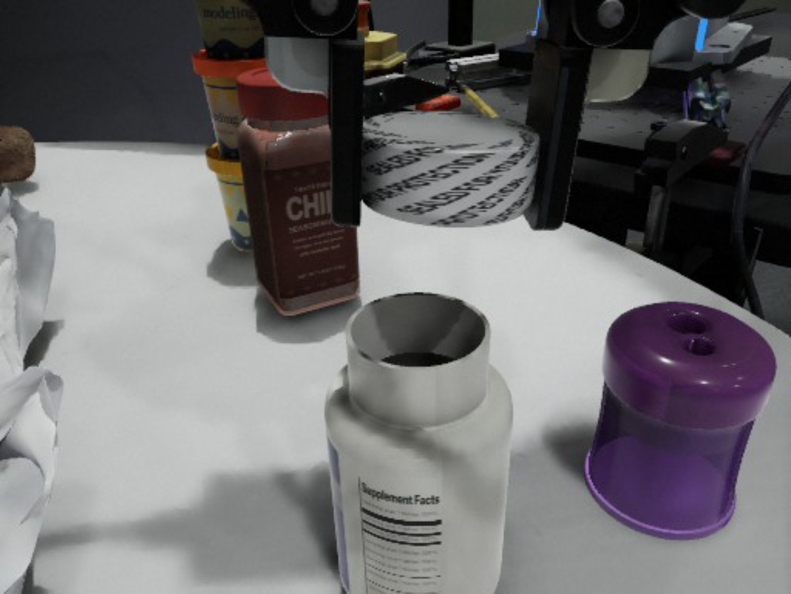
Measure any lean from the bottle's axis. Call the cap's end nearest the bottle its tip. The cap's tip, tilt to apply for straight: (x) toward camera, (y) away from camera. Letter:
y
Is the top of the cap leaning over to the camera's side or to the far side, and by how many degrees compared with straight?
To the far side, 3 degrees.
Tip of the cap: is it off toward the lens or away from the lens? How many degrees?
Toward the lens, 3°
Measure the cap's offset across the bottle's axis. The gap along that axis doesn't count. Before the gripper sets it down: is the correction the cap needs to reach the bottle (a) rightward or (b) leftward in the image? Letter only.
b
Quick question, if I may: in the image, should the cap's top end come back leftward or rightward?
It should come back 3° leftward.
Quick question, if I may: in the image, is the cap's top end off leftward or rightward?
It is off 3° rightward.
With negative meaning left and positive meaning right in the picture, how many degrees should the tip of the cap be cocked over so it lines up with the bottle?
3°
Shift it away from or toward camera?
Toward
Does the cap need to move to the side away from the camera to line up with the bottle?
No
